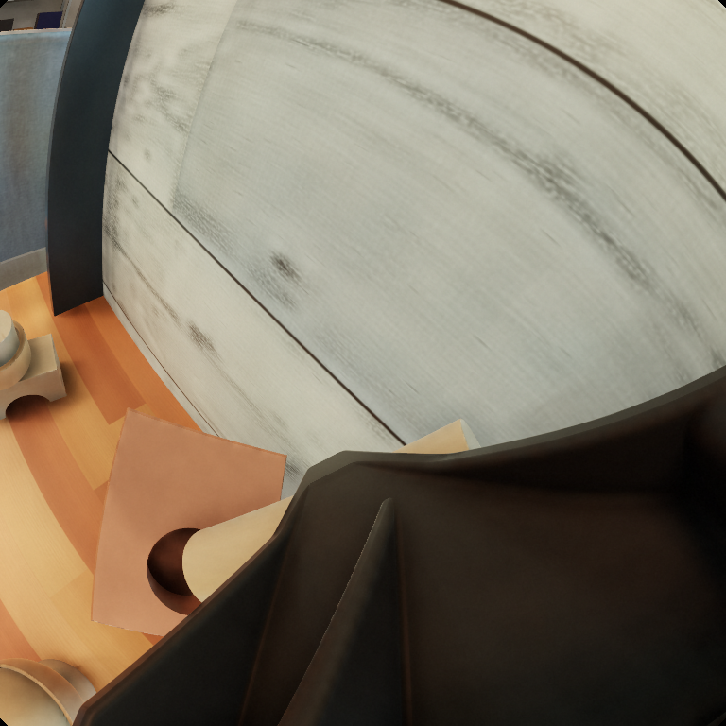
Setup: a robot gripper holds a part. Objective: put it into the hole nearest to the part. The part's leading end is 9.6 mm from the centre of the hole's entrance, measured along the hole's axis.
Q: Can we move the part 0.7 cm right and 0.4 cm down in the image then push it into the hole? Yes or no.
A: No. That move goes the wrong way. Tilt the part's rear end 26° left and 19° down in the image, pivoting on its leading end. Shift the part 0.7 cm left and 0.4 cm down in the image. Then push it straight in.
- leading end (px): (218, 569)
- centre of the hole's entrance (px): (192, 573)
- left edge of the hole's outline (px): (146, 568)
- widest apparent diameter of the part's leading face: 85 px
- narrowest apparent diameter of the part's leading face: 65 px
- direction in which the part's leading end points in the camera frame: [-0.84, 0.48, 0.27]
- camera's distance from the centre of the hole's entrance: 13.3 cm
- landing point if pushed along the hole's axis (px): (212, 563)
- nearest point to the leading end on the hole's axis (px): (196, 579)
